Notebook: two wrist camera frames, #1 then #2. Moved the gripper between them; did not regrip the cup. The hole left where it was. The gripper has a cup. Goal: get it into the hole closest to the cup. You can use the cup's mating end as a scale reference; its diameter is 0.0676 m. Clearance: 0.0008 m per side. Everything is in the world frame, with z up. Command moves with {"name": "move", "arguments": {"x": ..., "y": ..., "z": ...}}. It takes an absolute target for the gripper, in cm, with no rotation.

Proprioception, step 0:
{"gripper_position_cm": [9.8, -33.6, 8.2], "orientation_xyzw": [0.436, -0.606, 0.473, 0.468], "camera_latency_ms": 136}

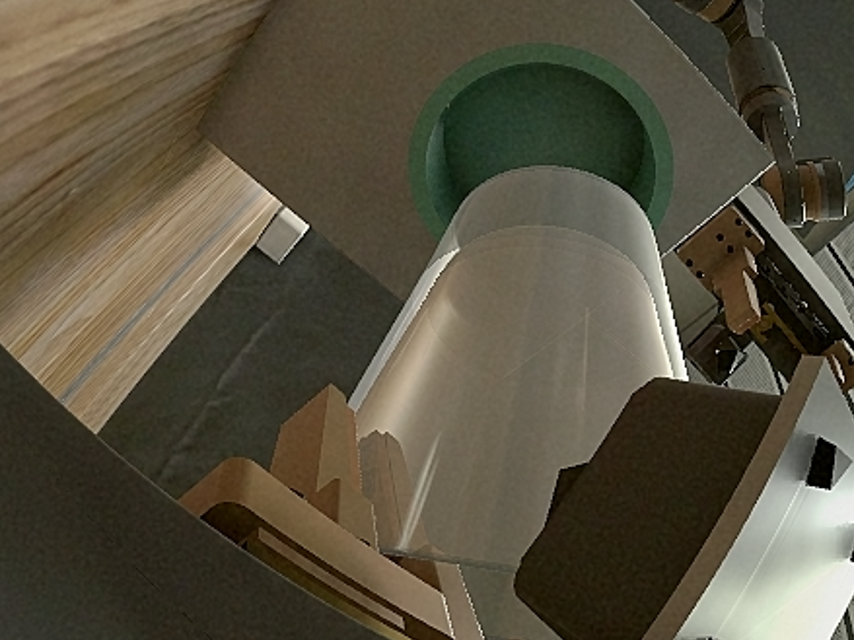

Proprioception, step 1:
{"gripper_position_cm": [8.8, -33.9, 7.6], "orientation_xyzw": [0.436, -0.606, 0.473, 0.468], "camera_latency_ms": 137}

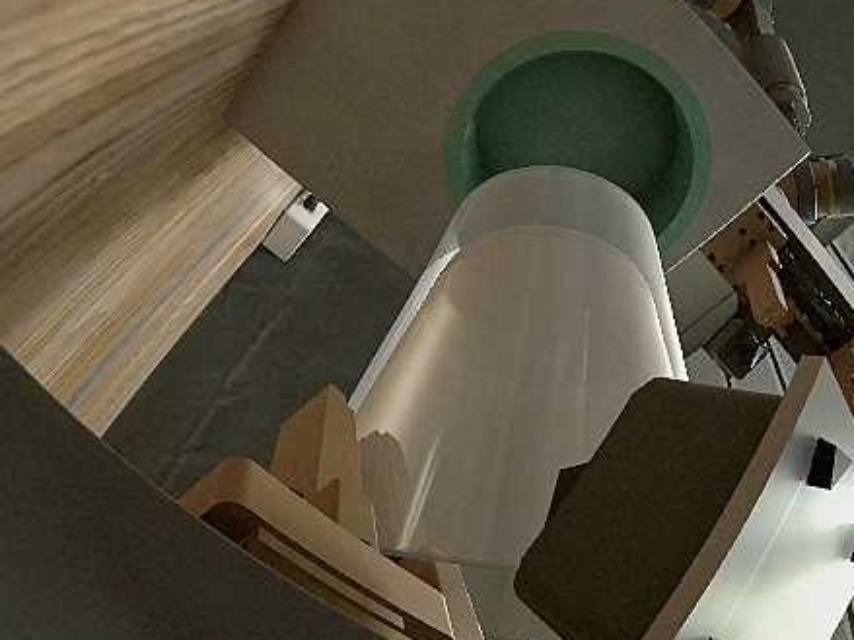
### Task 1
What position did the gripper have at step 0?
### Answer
[9.8, -33.6, 8.2]
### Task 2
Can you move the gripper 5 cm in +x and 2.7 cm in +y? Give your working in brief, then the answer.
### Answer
Now at [8.8, -33.9, 7.6]
Move by [5.0, 2.7, 0.0]
x: 8.8 + 5.0 = 13.8
y: -33.9 + 2.7 = -31.2
z: 7.6 + 0.0 = 7.6
So: {"name": "move", "arguments": {"x": 13.8, "y": -31.2, "z": 7.6}}
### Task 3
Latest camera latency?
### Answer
137 ms
